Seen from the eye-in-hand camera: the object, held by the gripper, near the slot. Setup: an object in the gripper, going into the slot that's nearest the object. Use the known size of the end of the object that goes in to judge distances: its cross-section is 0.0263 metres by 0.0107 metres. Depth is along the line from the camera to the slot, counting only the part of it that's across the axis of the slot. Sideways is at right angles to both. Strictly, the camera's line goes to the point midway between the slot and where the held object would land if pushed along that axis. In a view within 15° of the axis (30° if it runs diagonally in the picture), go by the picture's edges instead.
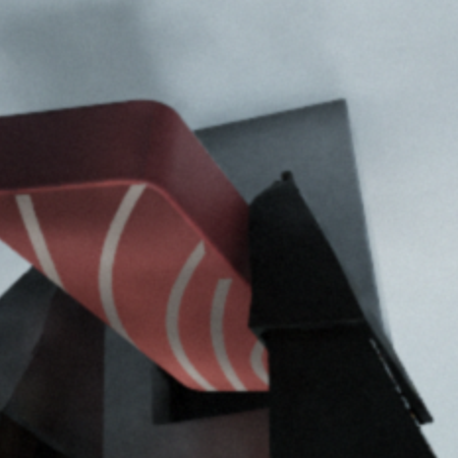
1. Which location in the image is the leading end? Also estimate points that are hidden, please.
(267, 360)
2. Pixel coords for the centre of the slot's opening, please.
(229, 379)
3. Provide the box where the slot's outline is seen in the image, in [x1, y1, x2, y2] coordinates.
[151, 332, 313, 426]
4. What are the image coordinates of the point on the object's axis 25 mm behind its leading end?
(214, 307)
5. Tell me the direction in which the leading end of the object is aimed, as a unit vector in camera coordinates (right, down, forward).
[0.36, 0.51, 0.78]
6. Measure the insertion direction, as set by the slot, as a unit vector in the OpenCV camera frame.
[0.27, 0.61, 0.74]
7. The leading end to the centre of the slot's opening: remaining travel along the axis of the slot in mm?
5 mm
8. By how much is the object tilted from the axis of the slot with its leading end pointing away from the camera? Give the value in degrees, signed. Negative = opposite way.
+3
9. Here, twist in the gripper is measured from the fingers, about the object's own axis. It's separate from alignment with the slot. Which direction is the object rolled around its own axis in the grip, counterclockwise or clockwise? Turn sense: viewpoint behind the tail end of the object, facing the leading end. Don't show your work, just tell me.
Clockwise
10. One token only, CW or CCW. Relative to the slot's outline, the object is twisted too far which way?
CW
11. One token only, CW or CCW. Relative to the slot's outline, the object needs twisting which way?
CCW
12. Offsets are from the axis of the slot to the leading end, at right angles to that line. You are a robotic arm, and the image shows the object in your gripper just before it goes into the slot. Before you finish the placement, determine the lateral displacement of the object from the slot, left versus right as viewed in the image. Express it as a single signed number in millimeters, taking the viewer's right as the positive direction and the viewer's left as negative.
+7 mm
